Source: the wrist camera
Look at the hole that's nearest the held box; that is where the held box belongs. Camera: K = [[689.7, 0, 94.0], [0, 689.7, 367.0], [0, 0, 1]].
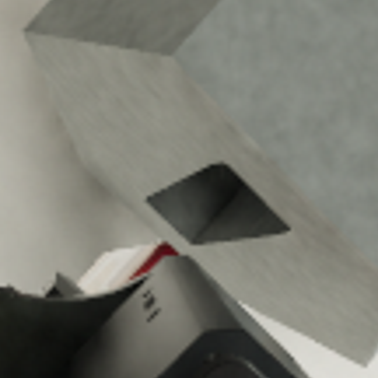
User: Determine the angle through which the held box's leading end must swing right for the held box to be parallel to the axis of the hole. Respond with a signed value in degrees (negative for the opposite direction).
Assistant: 0

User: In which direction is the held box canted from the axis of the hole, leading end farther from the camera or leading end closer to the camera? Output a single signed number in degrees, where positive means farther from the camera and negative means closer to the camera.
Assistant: 1

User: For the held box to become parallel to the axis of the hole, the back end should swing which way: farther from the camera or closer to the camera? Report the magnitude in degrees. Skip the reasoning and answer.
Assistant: Farther, 1°

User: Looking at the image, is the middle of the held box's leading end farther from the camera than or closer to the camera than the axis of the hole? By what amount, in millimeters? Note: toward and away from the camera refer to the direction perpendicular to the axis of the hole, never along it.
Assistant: Hard to tell from this view: somewhere between 3 mm closer and 12 mm farther. A closer look or another angle would help.

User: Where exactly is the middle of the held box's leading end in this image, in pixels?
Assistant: (152, 266)

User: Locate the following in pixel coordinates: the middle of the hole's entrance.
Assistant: (204, 212)

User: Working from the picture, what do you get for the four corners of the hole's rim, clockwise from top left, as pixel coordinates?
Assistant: (143, 199), (221, 158), (295, 232), (193, 247)

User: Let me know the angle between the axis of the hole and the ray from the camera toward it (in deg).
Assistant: 75°

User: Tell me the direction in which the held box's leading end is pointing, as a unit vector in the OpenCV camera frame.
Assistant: [0.67, -0.75, 0.01]

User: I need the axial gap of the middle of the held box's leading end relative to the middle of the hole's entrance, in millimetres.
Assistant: 19 mm

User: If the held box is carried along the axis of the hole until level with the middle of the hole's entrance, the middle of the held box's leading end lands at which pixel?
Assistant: (199, 213)
